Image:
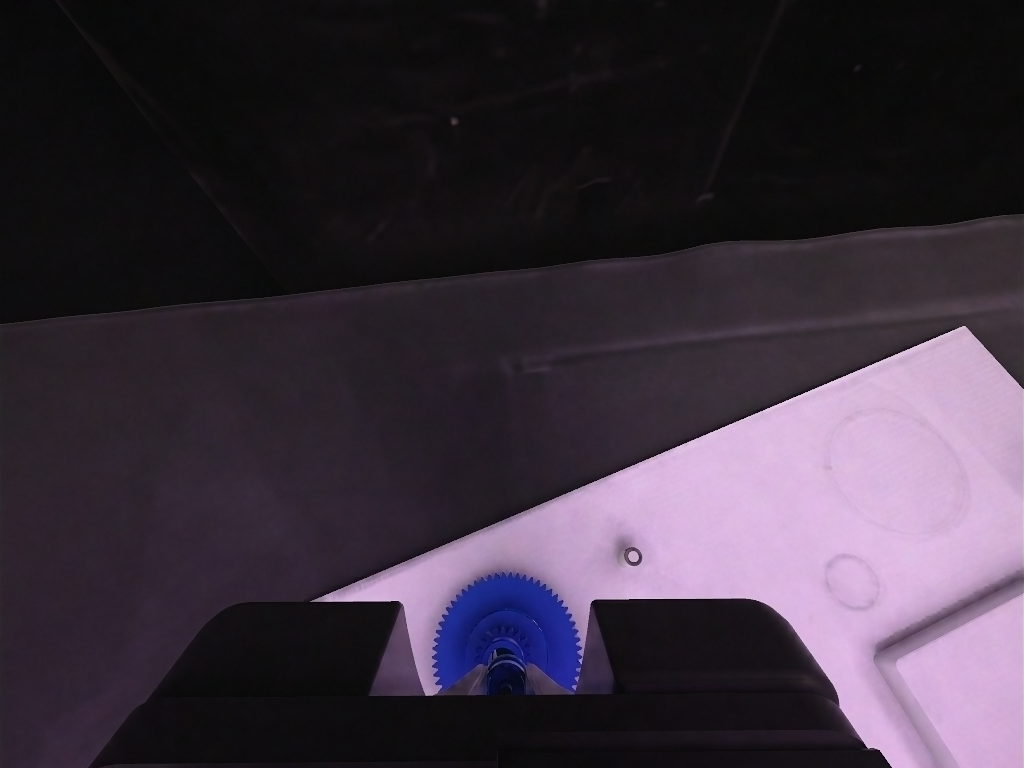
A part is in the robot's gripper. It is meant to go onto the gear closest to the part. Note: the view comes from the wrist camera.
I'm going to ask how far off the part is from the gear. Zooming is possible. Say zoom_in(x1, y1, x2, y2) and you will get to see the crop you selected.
zoom_in(450, 600, 590, 740)
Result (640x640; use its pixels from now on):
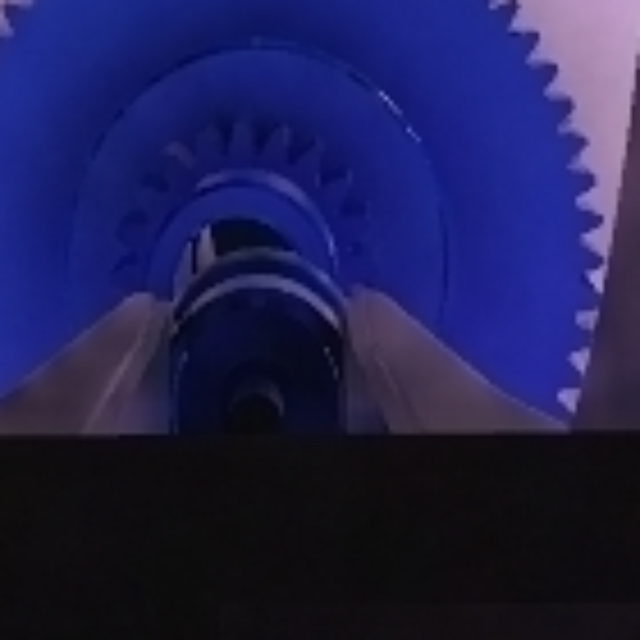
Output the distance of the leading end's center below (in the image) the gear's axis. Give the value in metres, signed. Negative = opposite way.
0.0025
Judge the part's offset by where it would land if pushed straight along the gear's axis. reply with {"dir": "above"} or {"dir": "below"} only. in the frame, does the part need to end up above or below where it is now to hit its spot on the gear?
{"dir": "above"}
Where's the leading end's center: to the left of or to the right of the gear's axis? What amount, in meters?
right, 0.0022 m
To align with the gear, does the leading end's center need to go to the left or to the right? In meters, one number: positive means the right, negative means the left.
-0.0022
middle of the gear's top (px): (238, 292)
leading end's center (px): (260, 366)
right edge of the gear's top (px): (338, 292)
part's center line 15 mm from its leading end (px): (257, 407)
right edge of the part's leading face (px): (363, 366)
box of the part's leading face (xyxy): [156, 247, 363, 489]
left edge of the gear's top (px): (139, 291)
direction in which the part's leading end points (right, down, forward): [0.00, 0.40, 0.92]
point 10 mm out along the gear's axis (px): (233, 311)
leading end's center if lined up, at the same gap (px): (229, 324)
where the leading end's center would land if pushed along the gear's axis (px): (266, 330)
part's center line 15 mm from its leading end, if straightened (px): (252, 407)
